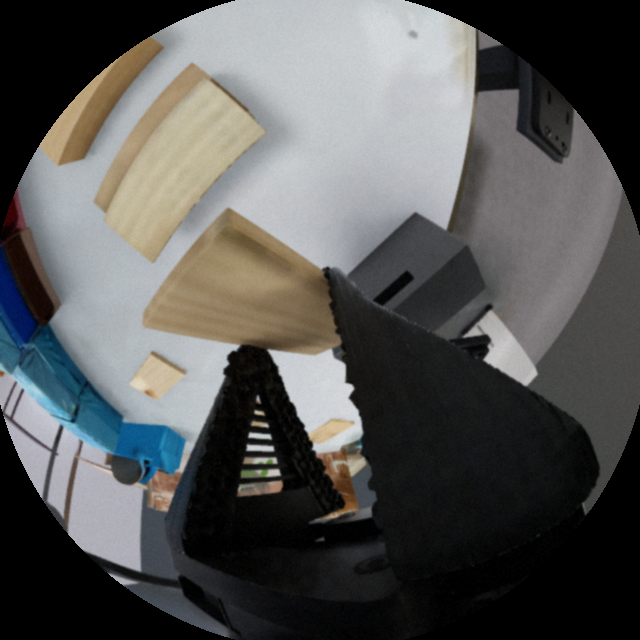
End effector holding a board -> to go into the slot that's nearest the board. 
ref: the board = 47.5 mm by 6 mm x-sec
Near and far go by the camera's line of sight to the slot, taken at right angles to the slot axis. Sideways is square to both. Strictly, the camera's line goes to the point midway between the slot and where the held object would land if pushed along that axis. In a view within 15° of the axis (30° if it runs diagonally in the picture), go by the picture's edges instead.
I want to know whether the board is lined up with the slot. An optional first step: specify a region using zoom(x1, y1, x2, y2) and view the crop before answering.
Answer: zoom(130, 170, 470, 510)
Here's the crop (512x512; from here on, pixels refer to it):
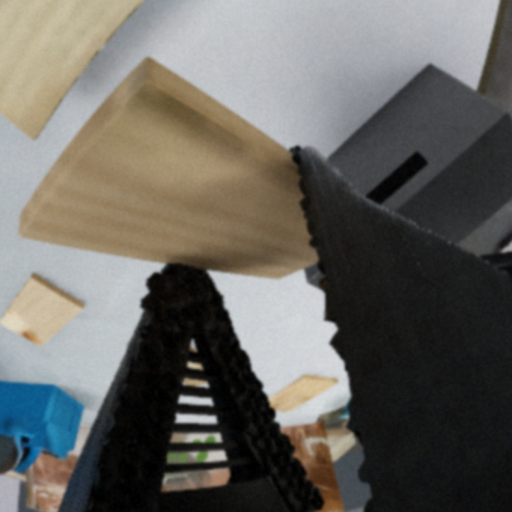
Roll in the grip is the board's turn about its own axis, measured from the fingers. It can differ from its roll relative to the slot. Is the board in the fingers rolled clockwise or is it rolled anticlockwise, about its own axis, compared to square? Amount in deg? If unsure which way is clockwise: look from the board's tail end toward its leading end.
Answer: Clockwise, 11°
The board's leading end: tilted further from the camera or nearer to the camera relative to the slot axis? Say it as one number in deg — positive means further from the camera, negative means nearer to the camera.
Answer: 26
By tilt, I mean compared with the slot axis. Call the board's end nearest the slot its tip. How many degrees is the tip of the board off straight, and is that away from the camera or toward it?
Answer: 26°, away from the camera
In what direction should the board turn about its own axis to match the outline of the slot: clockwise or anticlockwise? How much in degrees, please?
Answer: Anticlockwise, 11°
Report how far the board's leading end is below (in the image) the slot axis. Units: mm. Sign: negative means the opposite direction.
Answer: 28.0
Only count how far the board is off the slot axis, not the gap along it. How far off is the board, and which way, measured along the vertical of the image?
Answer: 28.0 mm toward the bottom
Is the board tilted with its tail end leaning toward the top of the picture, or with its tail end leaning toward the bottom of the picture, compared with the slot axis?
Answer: Down
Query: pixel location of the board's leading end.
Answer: (326, 251)
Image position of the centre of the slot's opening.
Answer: (375, 198)
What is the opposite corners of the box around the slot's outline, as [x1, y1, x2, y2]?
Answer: [327, 150, 428, 244]
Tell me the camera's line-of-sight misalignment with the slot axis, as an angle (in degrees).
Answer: 49°
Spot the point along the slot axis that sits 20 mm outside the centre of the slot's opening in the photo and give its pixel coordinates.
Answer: (344, 171)
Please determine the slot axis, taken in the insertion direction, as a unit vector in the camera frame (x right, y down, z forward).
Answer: [0.73, 0.45, 0.52]
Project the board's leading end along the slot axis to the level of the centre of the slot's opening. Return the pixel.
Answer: (342, 260)
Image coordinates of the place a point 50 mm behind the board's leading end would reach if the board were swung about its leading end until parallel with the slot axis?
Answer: (216, 183)
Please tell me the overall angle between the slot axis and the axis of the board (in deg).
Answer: 26°
